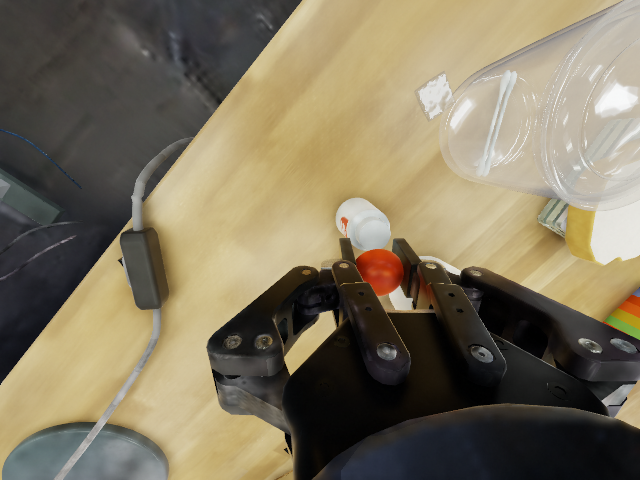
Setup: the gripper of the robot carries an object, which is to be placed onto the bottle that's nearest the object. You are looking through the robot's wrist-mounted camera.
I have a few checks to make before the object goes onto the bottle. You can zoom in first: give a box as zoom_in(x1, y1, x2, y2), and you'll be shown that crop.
zoom_in(290, 160, 420, 290)
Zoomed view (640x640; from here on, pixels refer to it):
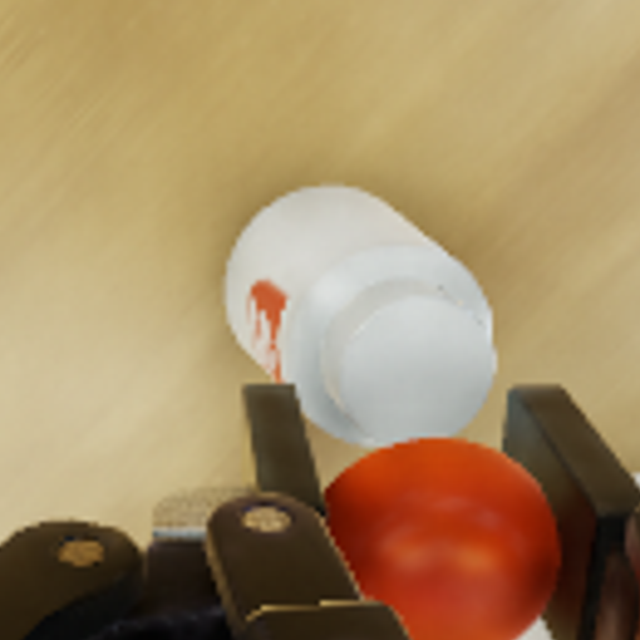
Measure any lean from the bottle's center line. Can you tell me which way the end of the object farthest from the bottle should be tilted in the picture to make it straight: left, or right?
Right
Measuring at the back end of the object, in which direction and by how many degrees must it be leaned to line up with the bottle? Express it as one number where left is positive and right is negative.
-8°
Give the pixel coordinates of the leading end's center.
(425, 541)
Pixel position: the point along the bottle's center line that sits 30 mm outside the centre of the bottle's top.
(508, 459)
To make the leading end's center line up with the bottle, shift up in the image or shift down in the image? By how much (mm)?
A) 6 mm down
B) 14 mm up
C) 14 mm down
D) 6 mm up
B
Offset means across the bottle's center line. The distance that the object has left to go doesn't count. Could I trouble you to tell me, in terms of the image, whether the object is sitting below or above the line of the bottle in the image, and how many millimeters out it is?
Below, 14 mm
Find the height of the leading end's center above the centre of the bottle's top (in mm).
22 mm
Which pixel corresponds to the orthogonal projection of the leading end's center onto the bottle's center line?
(482, 434)
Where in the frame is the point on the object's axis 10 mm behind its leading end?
(441, 591)
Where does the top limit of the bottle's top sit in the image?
(425, 295)
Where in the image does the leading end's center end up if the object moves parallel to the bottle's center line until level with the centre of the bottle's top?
(370, 469)
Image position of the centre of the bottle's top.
(418, 375)
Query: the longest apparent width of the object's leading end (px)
250 px
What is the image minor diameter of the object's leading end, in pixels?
201 px
